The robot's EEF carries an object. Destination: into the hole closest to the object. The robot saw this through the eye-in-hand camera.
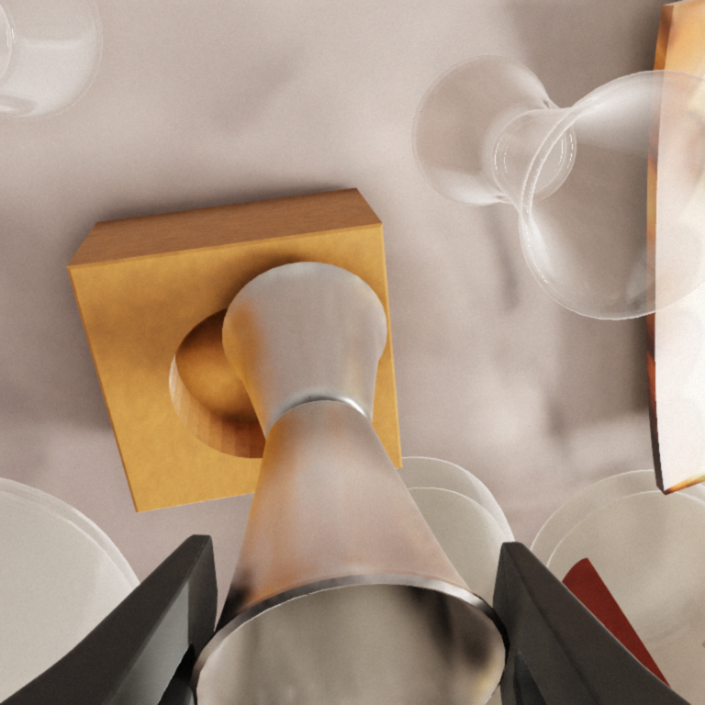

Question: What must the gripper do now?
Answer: Swing the object's rear end 9° nearer to the camera, pivoting on its leading end. Move the object 12.8 mm to the left and 13.3 mm further from the camera. Then push it straight in.
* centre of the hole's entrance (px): (258, 384)
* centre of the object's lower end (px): (305, 334)
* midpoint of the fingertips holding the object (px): (355, 569)
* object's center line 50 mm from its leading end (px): (326, 482)
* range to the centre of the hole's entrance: 18.0 cm
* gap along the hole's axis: 4.1 mm
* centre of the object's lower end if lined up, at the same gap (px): (259, 391)
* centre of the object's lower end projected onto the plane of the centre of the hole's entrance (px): (304, 328)
